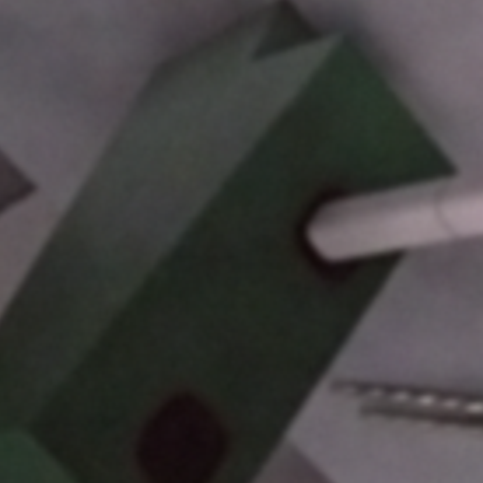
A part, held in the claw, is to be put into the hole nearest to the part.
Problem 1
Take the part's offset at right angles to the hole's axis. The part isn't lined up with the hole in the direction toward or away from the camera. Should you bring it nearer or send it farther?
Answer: Farther

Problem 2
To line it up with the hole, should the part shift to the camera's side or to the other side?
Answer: the other side

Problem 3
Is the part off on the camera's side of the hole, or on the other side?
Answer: the camera's side
